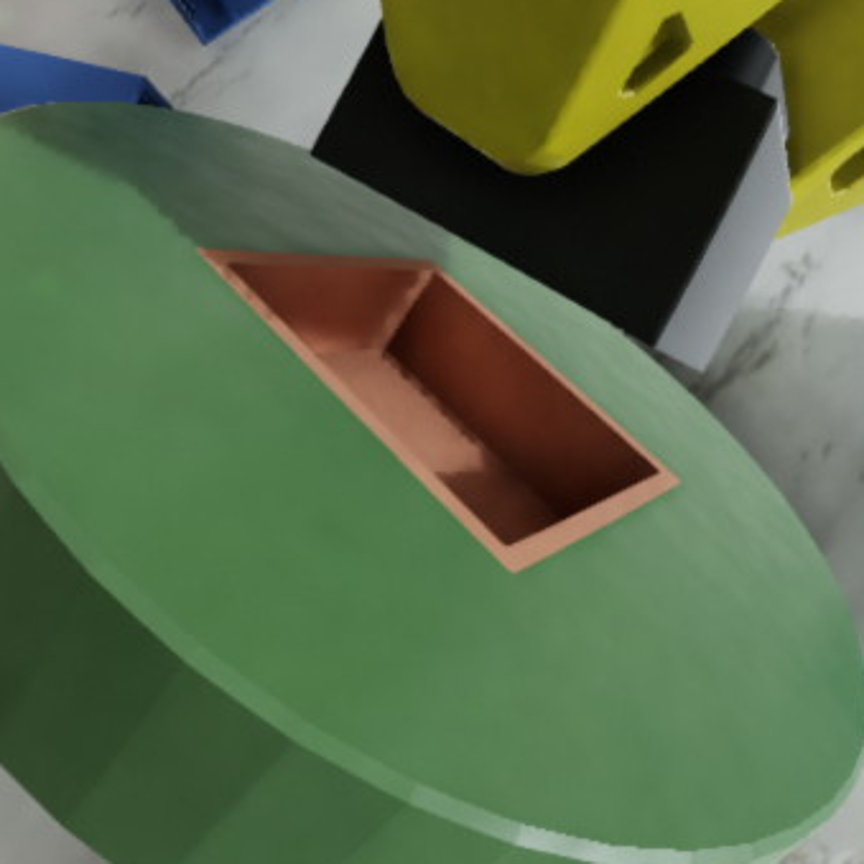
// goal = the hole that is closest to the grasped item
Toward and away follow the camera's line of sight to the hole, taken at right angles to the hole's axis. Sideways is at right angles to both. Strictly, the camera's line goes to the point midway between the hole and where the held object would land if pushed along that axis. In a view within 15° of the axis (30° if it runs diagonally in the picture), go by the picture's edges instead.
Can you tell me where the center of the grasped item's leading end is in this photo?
(527, 274)

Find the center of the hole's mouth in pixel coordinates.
(463, 377)

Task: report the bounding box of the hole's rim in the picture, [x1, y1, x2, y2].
[224, 262, 661, 547]

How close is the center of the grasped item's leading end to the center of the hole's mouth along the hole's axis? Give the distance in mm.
11.2 mm

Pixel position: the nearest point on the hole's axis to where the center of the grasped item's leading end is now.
(530, 277)

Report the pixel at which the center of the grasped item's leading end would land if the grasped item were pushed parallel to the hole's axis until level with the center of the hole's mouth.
(460, 374)

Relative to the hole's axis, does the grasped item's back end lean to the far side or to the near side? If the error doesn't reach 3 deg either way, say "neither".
far side

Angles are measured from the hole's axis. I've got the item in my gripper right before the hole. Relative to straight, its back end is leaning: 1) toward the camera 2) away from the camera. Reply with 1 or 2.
2

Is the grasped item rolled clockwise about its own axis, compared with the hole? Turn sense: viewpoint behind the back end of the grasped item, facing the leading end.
no

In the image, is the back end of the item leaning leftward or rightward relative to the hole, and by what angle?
Leftward, 4°

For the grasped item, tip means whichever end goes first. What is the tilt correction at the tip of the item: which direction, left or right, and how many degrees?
Left, 4°

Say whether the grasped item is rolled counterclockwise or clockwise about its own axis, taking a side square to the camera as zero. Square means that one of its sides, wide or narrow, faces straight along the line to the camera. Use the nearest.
clockwise

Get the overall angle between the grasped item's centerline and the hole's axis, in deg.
15 deg
